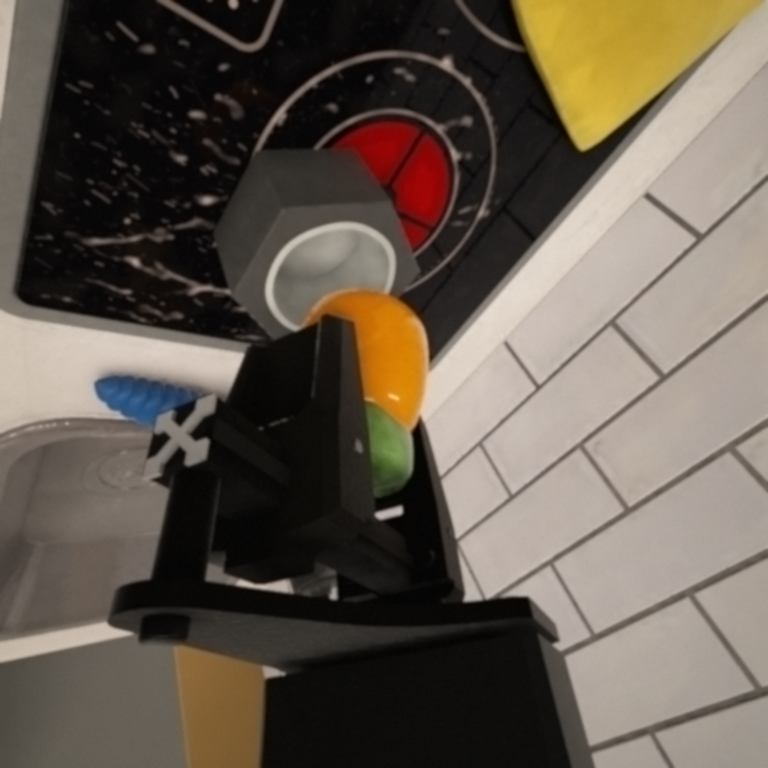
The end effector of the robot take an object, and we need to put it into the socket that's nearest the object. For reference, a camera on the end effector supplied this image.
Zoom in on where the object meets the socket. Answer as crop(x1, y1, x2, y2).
crop(210, 190, 460, 440)
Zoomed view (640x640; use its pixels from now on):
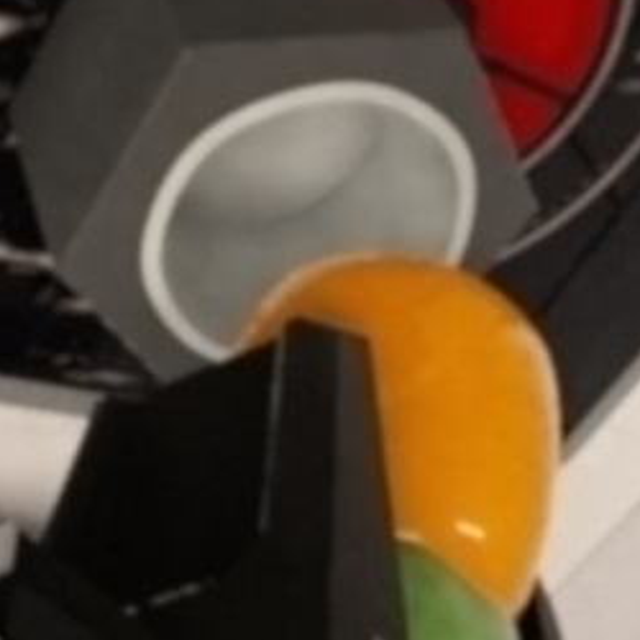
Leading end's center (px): x=400, y=336
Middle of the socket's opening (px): x=315, y=240
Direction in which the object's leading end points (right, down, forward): [0.11, -0.85, 0.52]
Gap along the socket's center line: 22 mm
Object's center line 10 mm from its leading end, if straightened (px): x=432, y=398
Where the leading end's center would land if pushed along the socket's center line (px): x=337, y=214
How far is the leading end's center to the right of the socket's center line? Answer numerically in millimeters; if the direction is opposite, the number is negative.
4
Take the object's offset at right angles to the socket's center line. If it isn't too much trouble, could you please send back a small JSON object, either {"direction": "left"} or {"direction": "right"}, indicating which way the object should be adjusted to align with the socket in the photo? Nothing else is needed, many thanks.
{"direction": "left"}
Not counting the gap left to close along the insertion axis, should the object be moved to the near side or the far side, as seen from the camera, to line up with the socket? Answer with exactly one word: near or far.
far
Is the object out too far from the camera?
No
